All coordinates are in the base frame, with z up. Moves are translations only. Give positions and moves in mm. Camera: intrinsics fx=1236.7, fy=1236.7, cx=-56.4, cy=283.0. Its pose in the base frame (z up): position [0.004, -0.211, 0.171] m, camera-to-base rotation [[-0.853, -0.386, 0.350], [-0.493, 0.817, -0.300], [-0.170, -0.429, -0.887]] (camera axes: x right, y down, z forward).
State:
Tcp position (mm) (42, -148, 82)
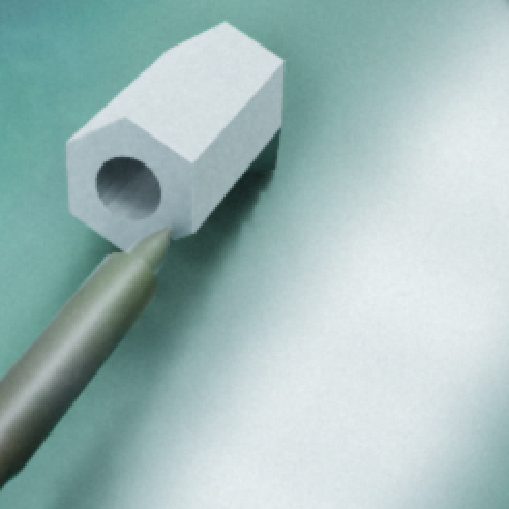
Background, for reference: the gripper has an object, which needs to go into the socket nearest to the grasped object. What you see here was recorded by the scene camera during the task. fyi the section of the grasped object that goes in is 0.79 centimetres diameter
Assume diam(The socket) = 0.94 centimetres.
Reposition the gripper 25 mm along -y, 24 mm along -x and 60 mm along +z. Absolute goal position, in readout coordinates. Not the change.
(18, -173, 142)
